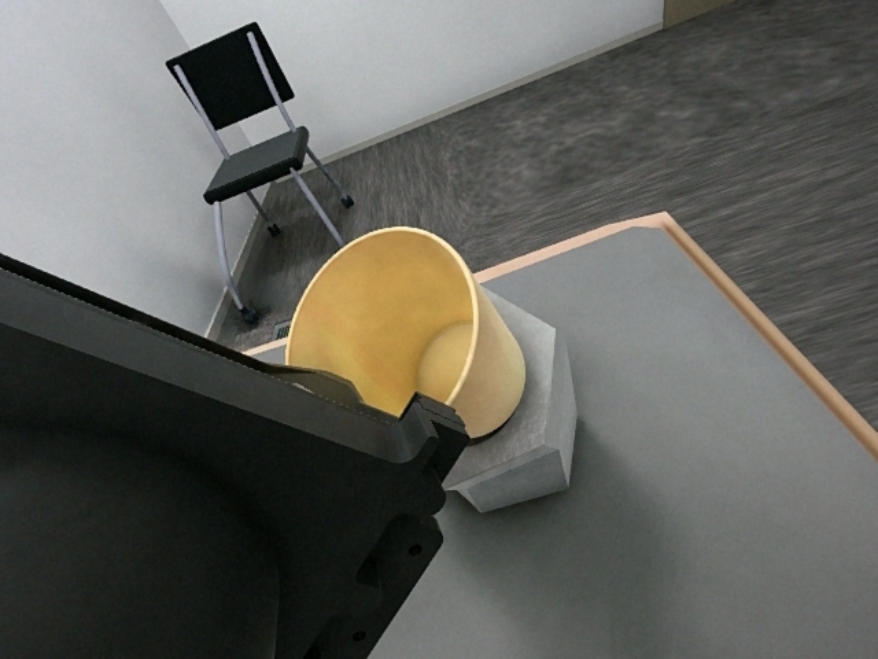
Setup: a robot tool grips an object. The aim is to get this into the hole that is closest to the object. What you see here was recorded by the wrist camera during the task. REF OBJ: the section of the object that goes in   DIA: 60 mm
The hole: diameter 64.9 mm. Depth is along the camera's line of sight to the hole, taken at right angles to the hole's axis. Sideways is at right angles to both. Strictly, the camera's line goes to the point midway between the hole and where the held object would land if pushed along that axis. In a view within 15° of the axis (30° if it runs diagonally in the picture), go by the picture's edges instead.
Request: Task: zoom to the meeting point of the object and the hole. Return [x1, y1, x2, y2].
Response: [320, 220, 610, 510]
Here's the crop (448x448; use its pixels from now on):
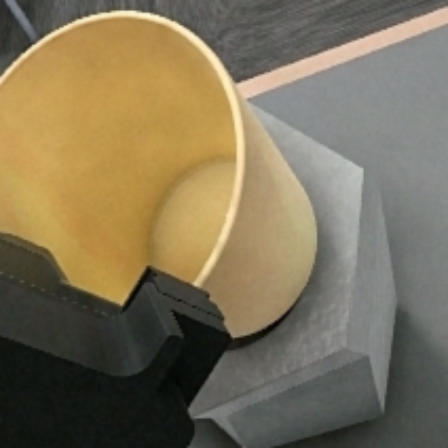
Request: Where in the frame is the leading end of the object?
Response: (228, 242)
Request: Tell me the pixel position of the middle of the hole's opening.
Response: (213, 245)
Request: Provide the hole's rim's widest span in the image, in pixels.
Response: 208 px
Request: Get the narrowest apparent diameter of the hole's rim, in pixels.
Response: 185 px
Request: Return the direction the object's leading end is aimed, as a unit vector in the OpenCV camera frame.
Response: [0.47, 0.28, 0.84]
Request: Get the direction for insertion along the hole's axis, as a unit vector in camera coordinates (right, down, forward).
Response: [0.45, 0.29, 0.85]
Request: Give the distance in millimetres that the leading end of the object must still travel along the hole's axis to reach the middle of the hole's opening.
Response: 2 mm
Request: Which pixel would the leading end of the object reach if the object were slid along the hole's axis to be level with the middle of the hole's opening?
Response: (230, 243)
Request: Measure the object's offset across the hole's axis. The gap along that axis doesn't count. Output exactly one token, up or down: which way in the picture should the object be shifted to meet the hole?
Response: down
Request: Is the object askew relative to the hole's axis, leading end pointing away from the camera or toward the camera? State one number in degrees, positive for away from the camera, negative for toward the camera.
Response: -1
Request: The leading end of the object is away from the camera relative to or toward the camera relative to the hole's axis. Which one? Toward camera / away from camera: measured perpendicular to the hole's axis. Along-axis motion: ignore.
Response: Toward
